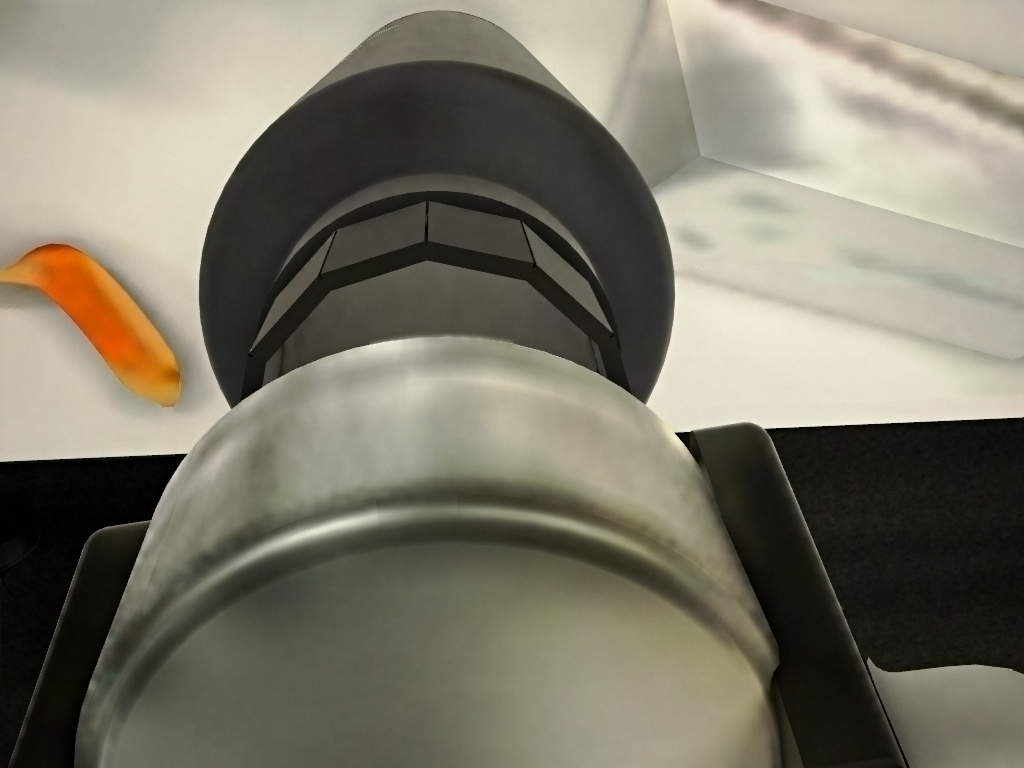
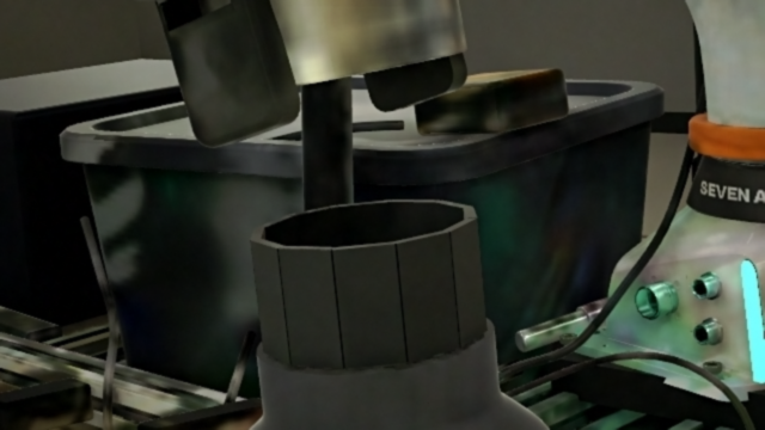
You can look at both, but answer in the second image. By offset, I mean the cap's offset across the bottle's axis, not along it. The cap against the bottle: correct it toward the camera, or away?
toward the camera

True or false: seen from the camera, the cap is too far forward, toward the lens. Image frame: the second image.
False

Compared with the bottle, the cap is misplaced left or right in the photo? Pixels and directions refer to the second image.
Left

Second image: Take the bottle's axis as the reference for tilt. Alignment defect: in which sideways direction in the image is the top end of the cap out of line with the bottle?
Left

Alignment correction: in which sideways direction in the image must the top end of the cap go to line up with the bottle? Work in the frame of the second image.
Right

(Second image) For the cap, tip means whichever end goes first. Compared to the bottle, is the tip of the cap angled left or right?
Right.

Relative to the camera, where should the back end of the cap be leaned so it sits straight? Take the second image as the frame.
Toward the camera

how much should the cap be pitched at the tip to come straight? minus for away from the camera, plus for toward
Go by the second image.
-4°

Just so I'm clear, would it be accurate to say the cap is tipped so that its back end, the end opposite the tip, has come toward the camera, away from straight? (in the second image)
No
